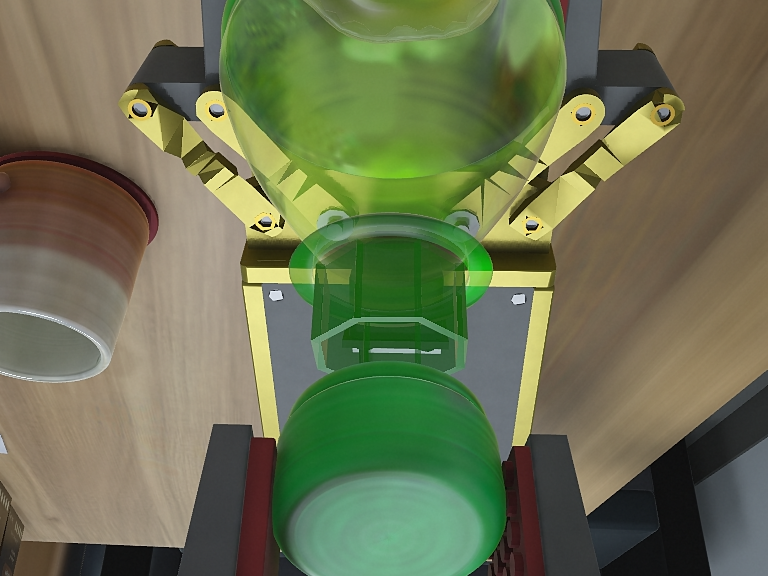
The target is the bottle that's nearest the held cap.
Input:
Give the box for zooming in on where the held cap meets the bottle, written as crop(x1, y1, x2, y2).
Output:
crop(210, 186, 600, 576)
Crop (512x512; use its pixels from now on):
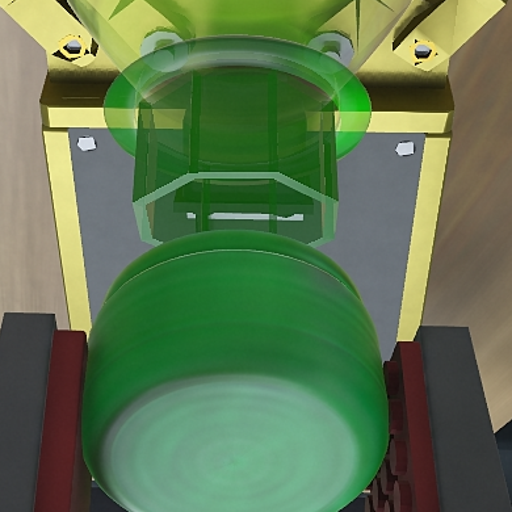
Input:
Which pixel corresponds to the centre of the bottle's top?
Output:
(236, 221)
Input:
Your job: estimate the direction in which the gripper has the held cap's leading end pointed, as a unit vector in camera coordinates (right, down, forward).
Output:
[-0.01, -0.60, 0.80]
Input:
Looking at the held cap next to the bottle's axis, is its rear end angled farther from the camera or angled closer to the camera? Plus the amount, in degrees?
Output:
Closer, 21 degrees
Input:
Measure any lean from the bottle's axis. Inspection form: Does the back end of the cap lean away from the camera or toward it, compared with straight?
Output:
The back end leans 21° toward the camera.
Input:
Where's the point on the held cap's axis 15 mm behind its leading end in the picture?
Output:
(234, 443)
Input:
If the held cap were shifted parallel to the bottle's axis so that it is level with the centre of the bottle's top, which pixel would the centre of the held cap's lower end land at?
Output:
(233, 212)
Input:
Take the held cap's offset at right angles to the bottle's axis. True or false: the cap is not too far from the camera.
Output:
True
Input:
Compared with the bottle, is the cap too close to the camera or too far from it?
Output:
Too close
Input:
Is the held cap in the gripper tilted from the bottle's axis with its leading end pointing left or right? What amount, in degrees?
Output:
Left, 1 degree
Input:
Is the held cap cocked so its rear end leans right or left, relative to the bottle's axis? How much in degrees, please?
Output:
Right, 1 degree
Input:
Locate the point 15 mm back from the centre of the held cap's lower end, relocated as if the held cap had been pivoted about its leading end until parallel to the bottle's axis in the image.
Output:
(231, 469)
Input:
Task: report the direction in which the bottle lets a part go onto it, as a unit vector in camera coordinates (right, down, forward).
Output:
[0.01, -0.85, 0.53]
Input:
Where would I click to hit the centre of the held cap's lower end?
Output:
(232, 325)
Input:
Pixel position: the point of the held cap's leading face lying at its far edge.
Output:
(232, 410)
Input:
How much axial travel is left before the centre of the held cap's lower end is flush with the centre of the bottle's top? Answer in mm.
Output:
13.4 mm
